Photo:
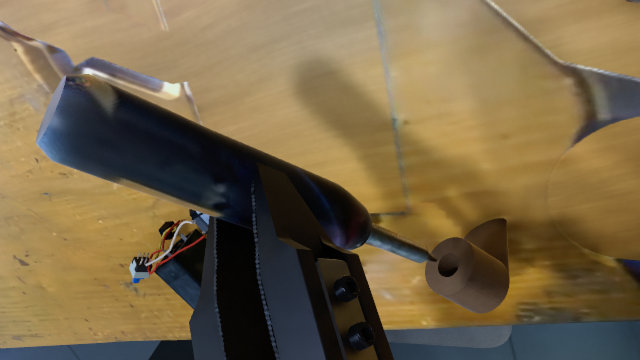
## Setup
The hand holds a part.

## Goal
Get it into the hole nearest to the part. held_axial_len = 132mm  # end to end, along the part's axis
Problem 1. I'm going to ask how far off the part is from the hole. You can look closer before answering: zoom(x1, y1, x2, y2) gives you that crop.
zoom(360, 190, 480, 310)
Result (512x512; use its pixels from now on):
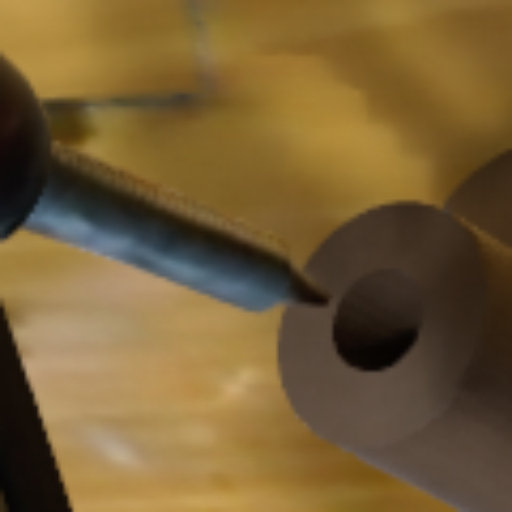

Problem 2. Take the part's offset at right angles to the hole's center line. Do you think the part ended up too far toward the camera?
No

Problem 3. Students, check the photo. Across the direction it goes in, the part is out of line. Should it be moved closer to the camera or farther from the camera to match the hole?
Closer

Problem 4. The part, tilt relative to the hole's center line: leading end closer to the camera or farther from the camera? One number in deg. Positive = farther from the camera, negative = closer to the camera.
5

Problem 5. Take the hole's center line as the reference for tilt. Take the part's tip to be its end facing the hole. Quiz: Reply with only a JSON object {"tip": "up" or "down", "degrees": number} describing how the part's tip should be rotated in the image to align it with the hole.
{"tip": "down", "degrees": 6}

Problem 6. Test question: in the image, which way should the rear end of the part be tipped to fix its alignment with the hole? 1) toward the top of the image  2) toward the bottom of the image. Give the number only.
1
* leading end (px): (327,300)
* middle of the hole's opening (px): (377,319)
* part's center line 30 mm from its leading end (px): (79,202)
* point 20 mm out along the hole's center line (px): (217,227)
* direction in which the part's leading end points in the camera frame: [0.76, 0.34, 0.55]
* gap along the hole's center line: 2.2 mm
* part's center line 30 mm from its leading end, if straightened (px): (79,157)
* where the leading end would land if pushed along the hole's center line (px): (344,309)
